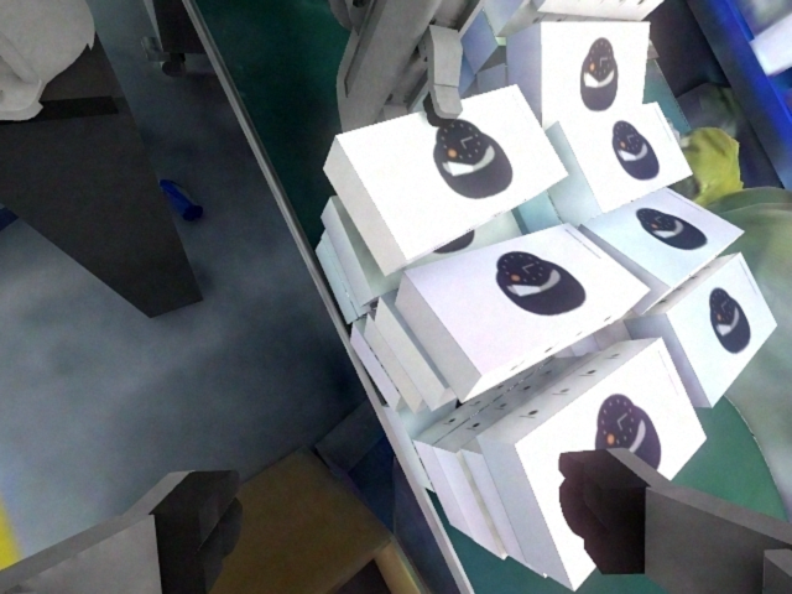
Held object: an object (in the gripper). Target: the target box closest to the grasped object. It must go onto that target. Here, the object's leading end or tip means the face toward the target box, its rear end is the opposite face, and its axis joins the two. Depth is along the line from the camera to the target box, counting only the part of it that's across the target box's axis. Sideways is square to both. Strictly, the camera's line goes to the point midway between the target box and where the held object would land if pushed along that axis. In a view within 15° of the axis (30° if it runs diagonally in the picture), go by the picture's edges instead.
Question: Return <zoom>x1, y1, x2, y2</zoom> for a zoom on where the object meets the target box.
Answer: <zoom>200, 20, 620, 440</zoom>
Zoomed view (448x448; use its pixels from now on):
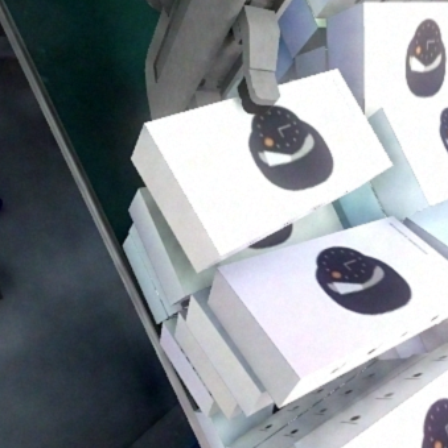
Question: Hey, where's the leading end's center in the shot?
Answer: (260, 175)
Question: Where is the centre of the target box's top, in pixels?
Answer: (254, 213)
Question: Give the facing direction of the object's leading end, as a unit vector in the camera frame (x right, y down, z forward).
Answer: [-0.39, 0.22, 0.89]
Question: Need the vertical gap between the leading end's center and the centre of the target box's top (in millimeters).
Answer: 27.8
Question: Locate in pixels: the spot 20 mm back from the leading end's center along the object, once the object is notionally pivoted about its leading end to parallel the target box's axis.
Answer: (276, 159)
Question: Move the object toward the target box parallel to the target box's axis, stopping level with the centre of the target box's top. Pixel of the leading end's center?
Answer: (240, 194)
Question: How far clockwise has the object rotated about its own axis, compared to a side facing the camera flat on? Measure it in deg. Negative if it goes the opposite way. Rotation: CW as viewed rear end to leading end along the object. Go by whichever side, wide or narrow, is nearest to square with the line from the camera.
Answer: 16
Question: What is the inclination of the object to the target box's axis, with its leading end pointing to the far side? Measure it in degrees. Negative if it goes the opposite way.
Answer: 1
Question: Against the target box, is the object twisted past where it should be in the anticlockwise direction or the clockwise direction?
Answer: anticlockwise
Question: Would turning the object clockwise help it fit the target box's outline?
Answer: Yes.
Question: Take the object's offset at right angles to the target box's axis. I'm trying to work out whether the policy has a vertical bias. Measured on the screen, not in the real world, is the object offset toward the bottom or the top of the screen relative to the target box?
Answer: Top
